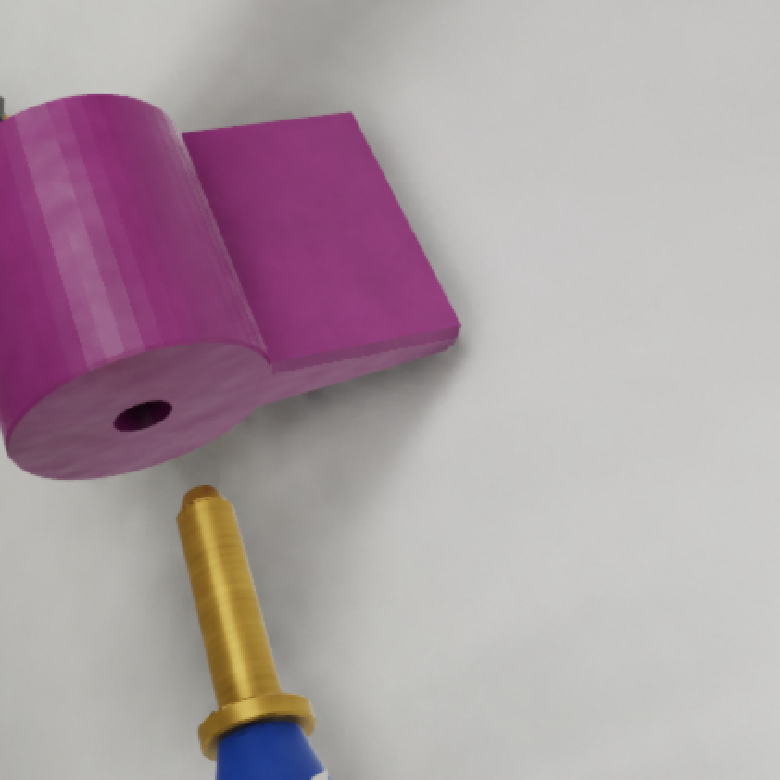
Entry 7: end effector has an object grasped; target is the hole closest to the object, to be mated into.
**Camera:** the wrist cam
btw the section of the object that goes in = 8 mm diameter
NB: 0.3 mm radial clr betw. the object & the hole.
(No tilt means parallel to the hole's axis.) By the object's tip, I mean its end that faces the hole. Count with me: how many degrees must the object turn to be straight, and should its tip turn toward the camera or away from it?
10 degrees, toward the camera.
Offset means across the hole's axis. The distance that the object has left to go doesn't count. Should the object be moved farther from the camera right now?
No
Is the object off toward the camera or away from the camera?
away from the camera
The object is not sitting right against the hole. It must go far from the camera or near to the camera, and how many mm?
Near to the camera, by 2.2 mm.
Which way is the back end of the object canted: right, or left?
It's canted left.
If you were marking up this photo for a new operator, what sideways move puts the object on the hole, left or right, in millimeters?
Left, 4.2 mm
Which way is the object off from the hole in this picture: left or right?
right
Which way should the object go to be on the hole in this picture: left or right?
left
